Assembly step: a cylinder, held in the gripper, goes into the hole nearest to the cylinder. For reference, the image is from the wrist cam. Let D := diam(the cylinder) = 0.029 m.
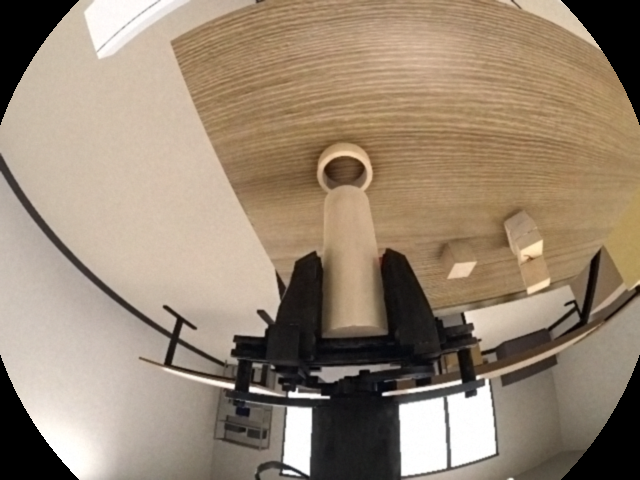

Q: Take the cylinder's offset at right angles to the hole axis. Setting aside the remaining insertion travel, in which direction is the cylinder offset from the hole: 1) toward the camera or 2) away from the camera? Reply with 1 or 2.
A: 2

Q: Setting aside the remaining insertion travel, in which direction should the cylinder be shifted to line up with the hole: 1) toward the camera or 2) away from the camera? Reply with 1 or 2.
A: 1

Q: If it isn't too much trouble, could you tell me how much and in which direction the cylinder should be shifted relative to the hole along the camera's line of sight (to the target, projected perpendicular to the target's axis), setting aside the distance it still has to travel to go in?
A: 5.4 mm toward the camera
